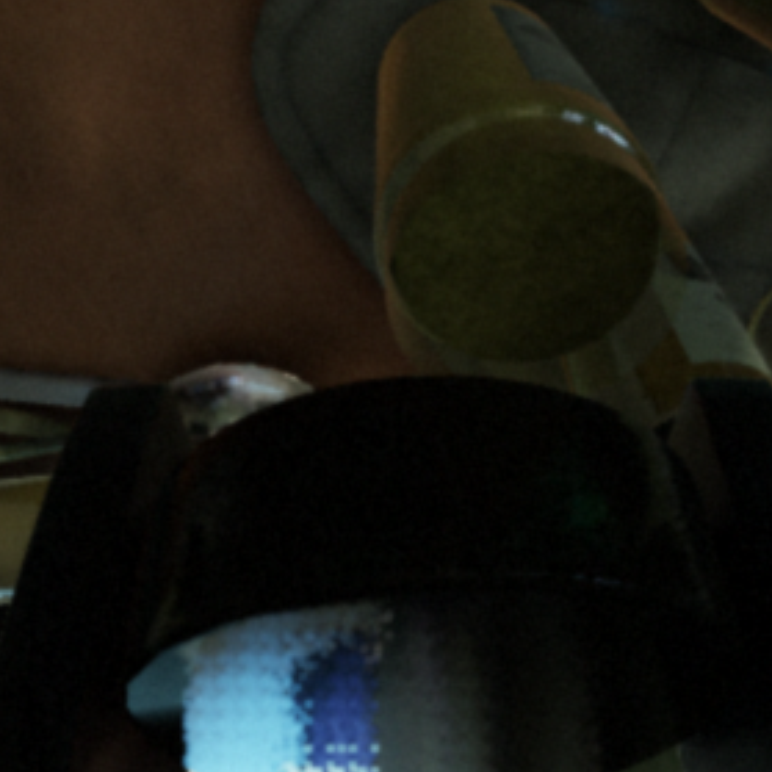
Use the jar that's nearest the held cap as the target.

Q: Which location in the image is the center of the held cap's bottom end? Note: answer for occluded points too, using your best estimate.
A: (426, 574)
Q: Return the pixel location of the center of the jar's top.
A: (530, 258)
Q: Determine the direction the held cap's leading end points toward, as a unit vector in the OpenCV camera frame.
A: [-0.10, -0.76, 0.64]
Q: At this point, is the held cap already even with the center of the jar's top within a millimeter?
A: No
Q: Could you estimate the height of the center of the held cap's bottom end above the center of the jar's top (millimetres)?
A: 54.8 mm
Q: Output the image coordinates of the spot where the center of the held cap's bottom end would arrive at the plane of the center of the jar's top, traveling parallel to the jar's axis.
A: (406, 229)
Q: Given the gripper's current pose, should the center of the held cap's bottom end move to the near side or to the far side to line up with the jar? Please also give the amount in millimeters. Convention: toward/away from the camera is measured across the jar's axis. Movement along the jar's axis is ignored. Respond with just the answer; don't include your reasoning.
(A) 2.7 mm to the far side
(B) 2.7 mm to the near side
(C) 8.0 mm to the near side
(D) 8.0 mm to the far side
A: D
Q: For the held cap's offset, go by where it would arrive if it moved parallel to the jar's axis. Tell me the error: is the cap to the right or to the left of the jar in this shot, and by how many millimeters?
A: To the left, 15.7 millimeters
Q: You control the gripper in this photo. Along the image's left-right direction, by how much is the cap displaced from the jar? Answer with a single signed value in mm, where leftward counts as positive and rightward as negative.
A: +15.7 mm
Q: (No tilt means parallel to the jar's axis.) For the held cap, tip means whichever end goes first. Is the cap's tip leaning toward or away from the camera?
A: It's leaning toward the camera.
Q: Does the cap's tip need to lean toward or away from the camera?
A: It needs to lean away from the camera.
